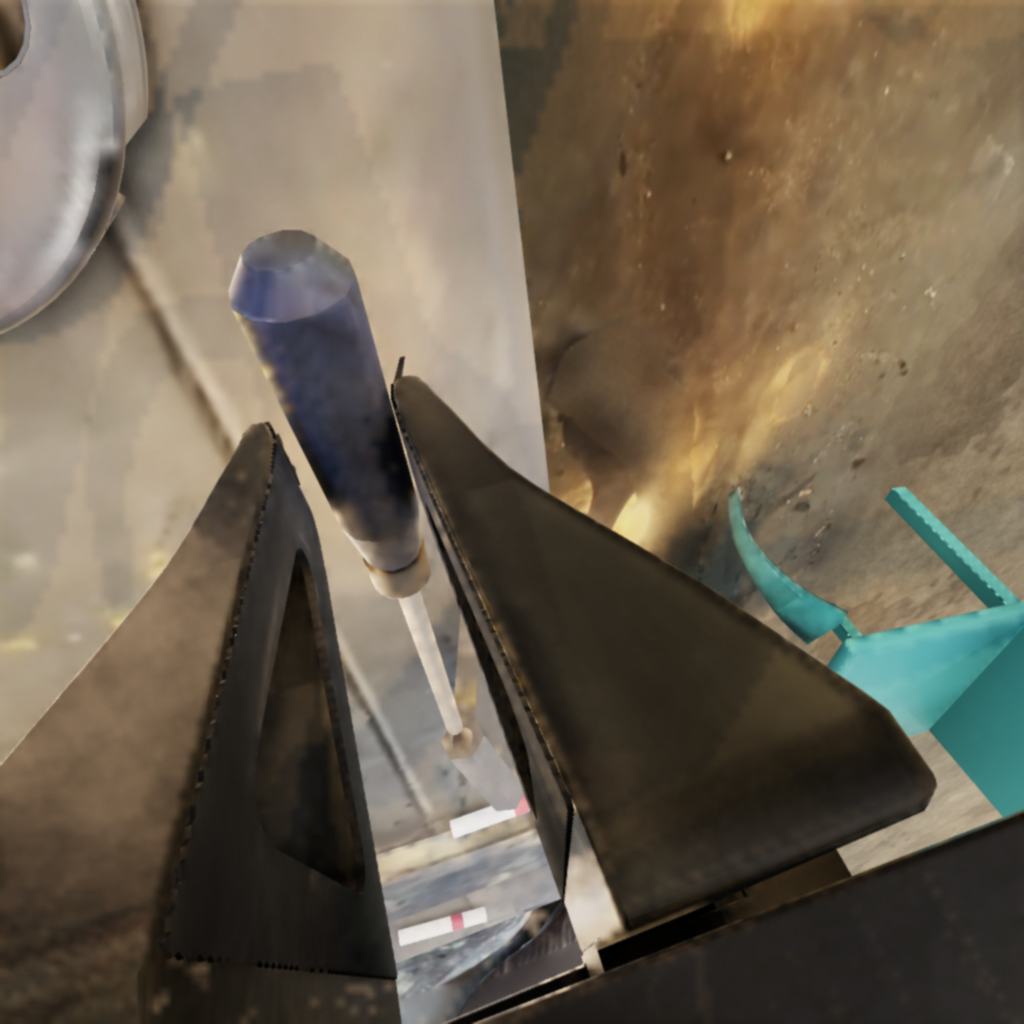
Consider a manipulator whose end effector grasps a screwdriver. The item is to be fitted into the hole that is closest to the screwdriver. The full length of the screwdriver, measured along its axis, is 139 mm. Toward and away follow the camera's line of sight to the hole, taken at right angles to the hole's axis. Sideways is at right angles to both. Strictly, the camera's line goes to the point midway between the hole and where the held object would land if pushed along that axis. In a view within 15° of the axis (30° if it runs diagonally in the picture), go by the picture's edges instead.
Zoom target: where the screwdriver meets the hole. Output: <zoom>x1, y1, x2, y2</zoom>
<zoom>400, 670, 530, 800</zoom>
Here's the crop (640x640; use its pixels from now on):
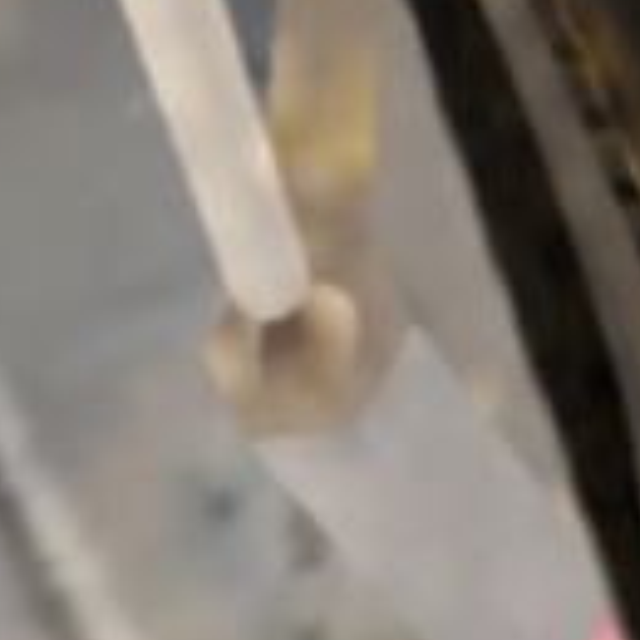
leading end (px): (270, 283)
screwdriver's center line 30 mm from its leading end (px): (189, 61)
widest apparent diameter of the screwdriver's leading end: 81 px
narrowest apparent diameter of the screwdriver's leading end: 75 px
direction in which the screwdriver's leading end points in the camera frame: [0.06, 0.62, 0.78]
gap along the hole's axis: 11.2 mm
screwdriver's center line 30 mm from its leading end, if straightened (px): (58, 24)
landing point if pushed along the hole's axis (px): (337, 365)
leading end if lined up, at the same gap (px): (240, 256)
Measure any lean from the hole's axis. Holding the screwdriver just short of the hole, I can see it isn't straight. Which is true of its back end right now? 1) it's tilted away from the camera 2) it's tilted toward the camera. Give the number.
2
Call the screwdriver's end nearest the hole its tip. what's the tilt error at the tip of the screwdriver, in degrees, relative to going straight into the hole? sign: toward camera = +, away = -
-12.1°
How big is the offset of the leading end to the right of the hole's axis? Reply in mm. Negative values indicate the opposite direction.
0.3
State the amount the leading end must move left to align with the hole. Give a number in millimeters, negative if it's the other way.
0.3
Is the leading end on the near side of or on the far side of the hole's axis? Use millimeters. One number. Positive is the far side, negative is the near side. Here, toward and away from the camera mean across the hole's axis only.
-2.7
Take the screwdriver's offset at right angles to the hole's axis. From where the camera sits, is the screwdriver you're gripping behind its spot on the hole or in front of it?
In front
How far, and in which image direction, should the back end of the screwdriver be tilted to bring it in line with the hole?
6.9° to the left
